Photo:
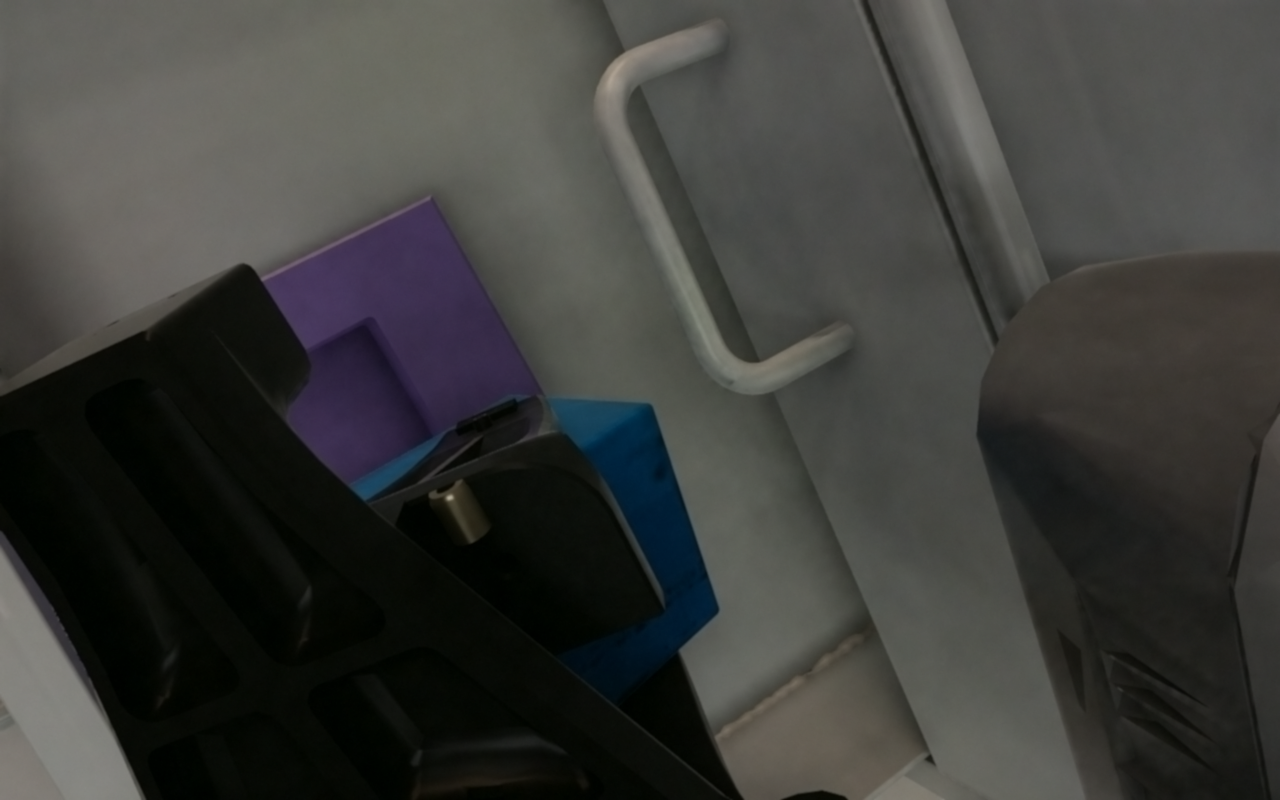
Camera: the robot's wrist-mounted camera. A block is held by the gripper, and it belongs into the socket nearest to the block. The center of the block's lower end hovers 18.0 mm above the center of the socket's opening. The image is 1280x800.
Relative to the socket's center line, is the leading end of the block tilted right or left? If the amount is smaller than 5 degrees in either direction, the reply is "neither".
Left
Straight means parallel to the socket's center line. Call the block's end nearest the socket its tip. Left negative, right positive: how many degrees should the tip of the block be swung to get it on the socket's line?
20°
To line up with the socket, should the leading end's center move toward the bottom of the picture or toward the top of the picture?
Up
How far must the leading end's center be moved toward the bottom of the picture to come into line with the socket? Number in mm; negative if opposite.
-16
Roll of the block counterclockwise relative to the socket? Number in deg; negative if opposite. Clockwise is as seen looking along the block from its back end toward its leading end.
-5
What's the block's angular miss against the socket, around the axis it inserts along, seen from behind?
5 degrees clockwise
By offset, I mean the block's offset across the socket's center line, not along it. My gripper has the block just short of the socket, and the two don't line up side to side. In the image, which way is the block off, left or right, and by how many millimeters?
Right, 27 mm
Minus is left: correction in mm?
-27 mm
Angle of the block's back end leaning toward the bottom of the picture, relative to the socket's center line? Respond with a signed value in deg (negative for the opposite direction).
3
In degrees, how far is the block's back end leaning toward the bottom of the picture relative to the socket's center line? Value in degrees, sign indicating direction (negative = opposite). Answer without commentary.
3
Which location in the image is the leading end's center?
x=464, y=538
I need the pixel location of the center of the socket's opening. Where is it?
x=330, y=465
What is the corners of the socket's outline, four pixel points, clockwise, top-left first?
x=158, y=426, x=372, y=314, x=482, y=499, x=287, y=621
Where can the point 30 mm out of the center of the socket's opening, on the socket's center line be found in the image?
x=337, y=473
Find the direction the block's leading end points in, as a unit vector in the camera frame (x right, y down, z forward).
[-0.67, -0.04, 0.74]
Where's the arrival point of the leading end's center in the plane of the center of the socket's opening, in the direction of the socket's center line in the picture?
x=450, y=528
